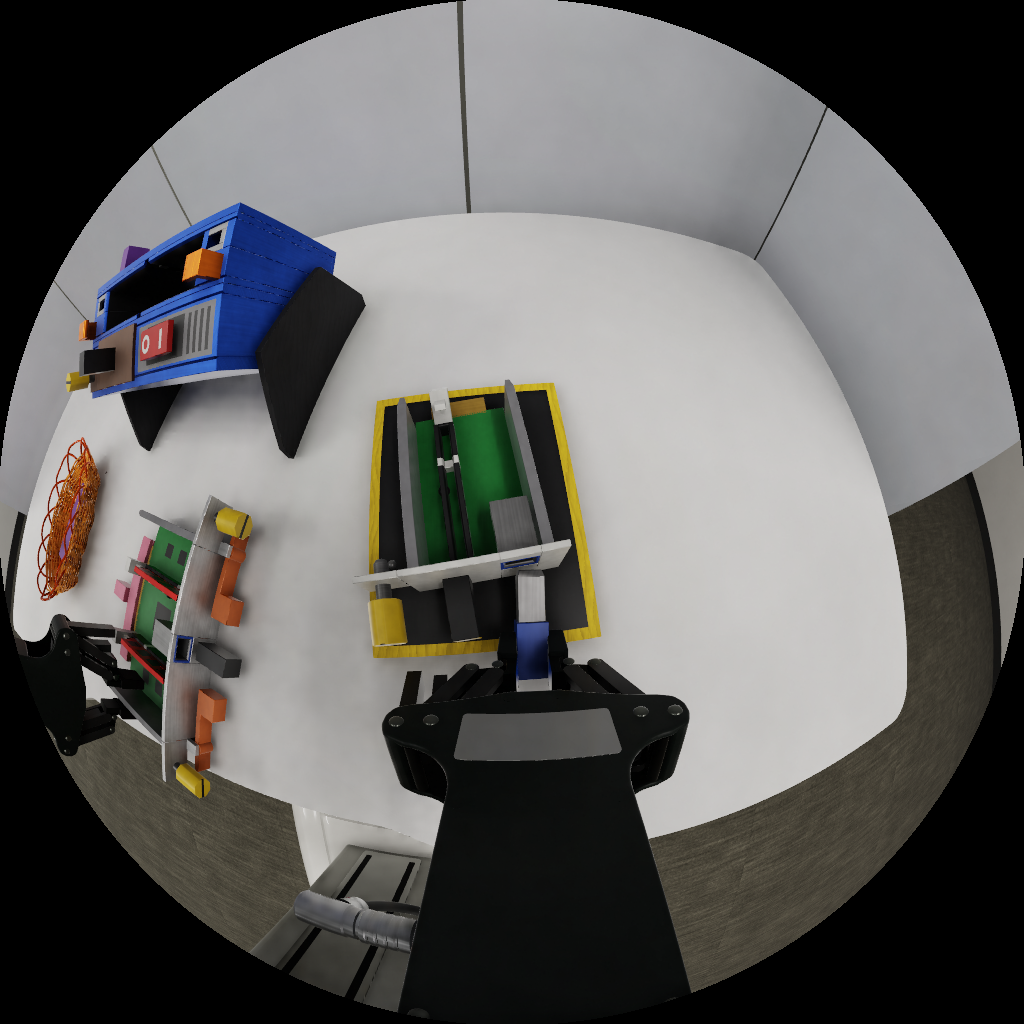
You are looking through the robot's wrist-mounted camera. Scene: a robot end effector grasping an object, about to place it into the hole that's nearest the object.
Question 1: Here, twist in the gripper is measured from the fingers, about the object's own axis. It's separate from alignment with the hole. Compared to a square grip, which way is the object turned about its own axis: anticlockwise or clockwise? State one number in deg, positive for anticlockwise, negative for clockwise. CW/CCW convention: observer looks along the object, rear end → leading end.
-7
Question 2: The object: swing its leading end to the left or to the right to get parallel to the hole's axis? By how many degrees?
10 deg left
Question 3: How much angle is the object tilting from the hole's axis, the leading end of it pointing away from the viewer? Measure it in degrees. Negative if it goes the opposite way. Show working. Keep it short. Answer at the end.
If it were straight, the object would be seen about 79° from end-on
It's seen about 91° from end-on
Its rear end leans 91 - 79 = 12° away from the viewer, so its leading end points toward the viewer
Final answer: -12
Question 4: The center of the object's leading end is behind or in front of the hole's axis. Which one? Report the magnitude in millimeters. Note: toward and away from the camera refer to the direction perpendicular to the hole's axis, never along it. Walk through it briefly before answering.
Leading end at (529, 569), hole at (520, 563)
Gap along the axis ≈ 2.5 mm
Pushed straight in, it lands at (528, 564)
Its miss has a component of 3.0 px away from the viewer
Scale that way ≈ 0.49 px/mm
Offset = 3.0 / 0.49 = 6.1 mm
Final answer: 6.1 mm behind
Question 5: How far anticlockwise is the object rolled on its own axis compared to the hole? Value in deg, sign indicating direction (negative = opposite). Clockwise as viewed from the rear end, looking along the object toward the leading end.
-3
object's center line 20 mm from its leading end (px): (530, 614)
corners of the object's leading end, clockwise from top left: (516, 570), (540, 569), (543, 569), (518, 570)
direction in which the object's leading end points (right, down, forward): [-0.03, -0.99, 0.15]
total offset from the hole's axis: 6.9 mm
